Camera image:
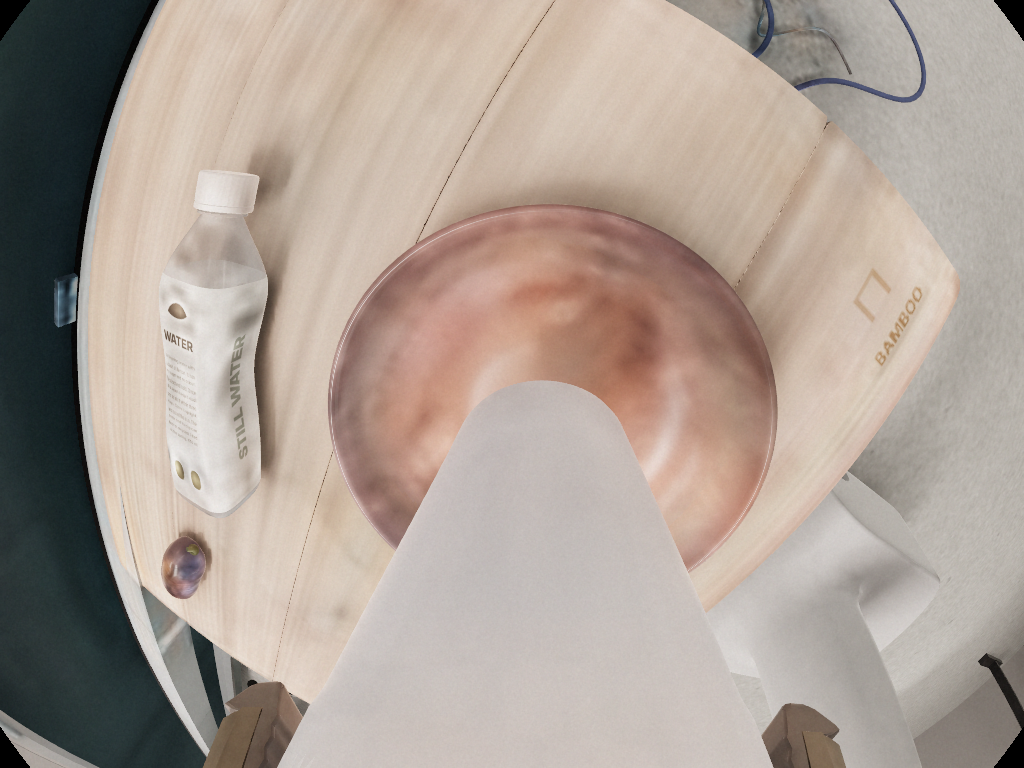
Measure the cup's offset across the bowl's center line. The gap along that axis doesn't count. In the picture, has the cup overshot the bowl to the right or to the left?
It has overshot to the left.
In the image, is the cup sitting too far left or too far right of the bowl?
Left
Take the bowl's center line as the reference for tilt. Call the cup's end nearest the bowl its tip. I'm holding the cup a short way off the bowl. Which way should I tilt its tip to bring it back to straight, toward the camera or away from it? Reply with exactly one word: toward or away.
away
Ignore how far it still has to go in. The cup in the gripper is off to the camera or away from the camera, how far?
To the camera, 16.9 mm.
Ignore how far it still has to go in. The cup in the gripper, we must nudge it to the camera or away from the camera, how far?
Away from the camera, 16.9 mm.
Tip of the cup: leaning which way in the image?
Left
